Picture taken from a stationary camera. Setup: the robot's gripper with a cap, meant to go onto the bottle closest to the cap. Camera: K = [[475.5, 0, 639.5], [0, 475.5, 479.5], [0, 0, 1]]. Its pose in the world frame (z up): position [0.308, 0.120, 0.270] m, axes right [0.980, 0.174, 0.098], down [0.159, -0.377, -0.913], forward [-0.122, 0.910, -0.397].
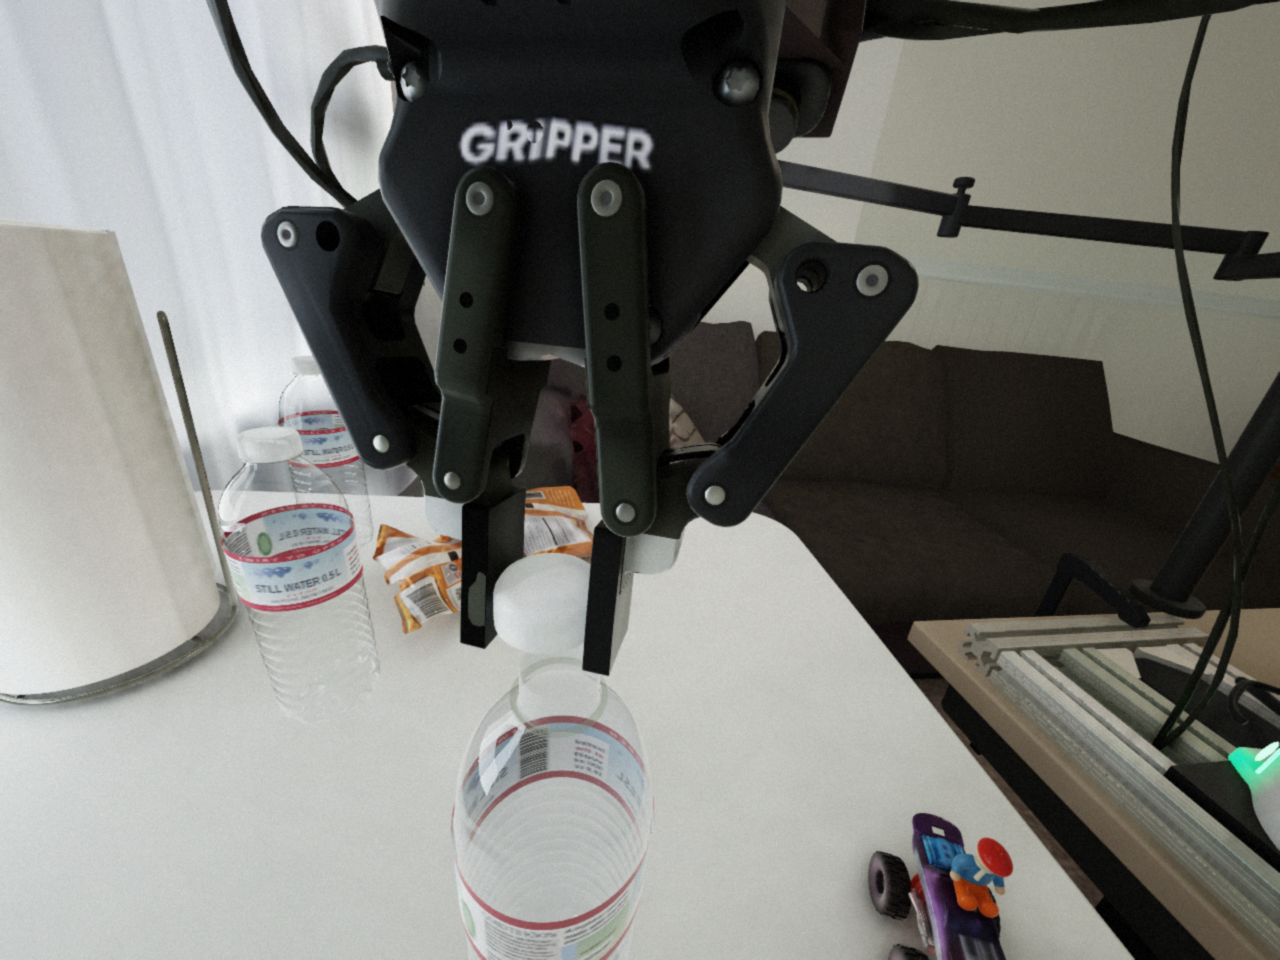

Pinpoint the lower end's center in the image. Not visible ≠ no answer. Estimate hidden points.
(549, 615)
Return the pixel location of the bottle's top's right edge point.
(601, 664)
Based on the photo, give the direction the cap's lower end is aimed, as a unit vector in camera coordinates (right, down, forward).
[-0.08, 0.91, 0.41]
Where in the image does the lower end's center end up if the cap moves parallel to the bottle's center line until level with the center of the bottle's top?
(548, 659)
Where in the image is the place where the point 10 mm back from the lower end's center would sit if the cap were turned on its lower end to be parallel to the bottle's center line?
(550, 584)
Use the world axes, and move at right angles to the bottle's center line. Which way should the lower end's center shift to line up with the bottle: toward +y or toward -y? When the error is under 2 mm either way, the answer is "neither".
neither
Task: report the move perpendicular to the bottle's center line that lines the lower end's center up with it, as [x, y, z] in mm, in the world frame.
[4.2, -1.4, 0.0]
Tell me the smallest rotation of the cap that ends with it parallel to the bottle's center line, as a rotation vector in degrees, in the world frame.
[-1, 1, 0]
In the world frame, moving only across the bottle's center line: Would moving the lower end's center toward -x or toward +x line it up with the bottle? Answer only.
+x
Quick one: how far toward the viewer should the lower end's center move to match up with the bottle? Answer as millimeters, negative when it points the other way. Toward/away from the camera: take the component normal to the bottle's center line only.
2.7
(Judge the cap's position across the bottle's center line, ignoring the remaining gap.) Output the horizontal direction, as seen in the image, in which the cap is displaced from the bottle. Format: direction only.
left
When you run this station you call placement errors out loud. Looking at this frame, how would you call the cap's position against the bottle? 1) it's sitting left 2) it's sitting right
1
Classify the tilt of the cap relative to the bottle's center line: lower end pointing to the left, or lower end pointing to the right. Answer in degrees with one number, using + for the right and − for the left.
1
